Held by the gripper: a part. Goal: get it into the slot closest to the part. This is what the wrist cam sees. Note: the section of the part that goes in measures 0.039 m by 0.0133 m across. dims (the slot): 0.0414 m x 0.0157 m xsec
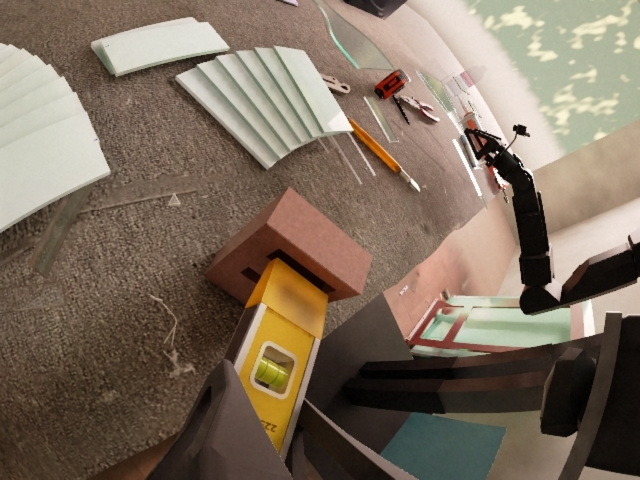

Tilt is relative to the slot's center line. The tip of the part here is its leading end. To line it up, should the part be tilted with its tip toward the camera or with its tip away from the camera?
Tilt it 7° with its tip toward the camera.
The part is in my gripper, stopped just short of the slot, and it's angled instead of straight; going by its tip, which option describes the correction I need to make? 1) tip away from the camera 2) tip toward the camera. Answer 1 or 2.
2
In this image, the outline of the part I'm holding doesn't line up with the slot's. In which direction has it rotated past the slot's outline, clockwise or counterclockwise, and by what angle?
Clockwise, 3°.
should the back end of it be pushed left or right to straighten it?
left
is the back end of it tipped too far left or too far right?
right
